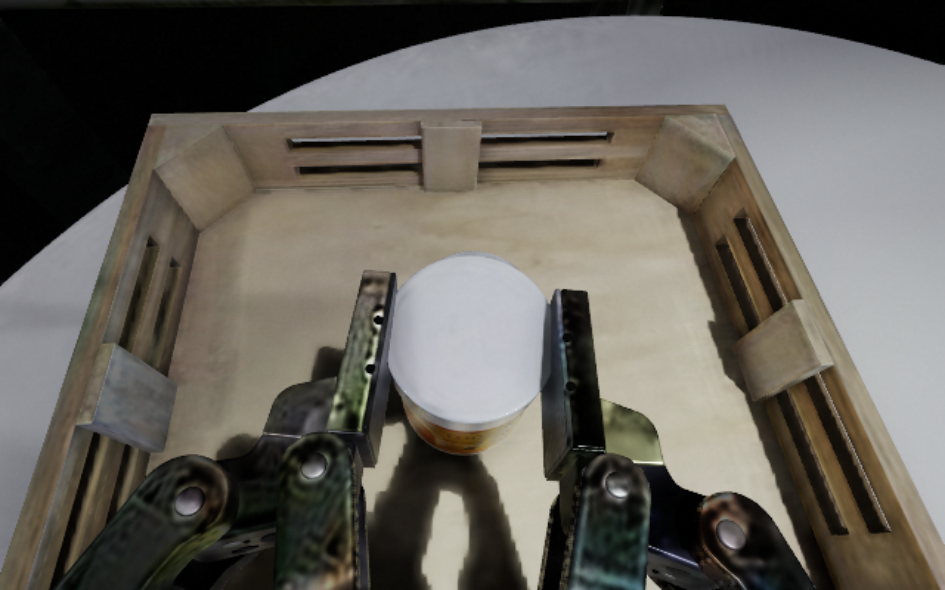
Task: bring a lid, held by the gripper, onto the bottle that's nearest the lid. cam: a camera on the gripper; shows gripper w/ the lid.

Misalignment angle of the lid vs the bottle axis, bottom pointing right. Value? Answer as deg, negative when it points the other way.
-1
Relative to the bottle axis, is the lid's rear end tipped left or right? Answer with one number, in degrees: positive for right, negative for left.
1
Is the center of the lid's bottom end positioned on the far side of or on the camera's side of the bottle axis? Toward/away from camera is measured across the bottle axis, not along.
camera's side
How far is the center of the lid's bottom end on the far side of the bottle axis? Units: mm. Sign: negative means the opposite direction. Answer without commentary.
-23.1
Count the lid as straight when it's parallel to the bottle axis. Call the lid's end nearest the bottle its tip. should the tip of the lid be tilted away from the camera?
no
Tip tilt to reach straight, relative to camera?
6° toward the camera.
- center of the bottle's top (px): (475, 298)
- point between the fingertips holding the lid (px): (472, 300)
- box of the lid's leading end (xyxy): [386, 275, 548, 431]
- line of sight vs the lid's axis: 17°
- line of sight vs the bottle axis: 29°
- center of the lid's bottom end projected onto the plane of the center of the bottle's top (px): (465, 370)
